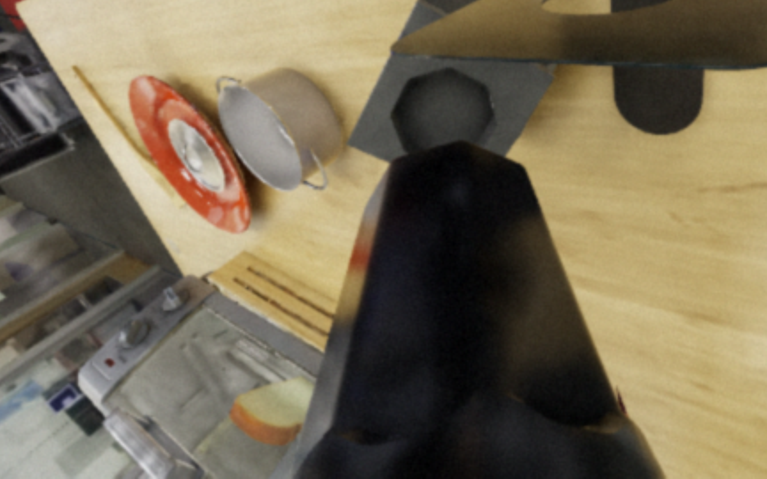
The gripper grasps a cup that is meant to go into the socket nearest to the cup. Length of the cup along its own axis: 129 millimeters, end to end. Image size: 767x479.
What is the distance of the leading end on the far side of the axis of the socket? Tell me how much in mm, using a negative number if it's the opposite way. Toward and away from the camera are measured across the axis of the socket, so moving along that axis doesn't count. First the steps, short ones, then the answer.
Leading end at (453,208), socket at (444,119)
Gap along the axis ≈ 105.6 mm
Pushed straight in, it lands at (446,104)
Its miss has a component of 14.8 px closer to the camera
Scale that way ≈ 1.72 px/mm
Offset = 14.8 / 1.72 = 8.6 mm
Final answer: -8.6

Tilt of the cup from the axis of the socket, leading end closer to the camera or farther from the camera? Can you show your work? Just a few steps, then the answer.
Leading end at (453,208)
50 mm back along its center line: (461,358)
If it were straight, that would be at (460,330)
The difference has a component of 31.6 px farther from the camera
At about 3.3 px/mm, that's 31.6 / 3.3 = 9.6 mm
Its rear end leans asin(9.6 / 50) = 11° that way, so its leading end points closer to the camera
Final answer: closer

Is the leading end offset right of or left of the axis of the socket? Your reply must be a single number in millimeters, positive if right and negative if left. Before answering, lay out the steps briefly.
Leading end at (453,208), socket at (444,119)
Gap along the axis ≈ 105.6 mm
Pushed straight in, it lands at (446,104)
Its miss has a component of 2.7 px right
Scale that way ≈ 1.83 px/mm
Offset = 2.7 / 1.83 = 1.5 mm
Final answer: 1.5

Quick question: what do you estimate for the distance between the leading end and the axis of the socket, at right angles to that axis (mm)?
8.8 mm
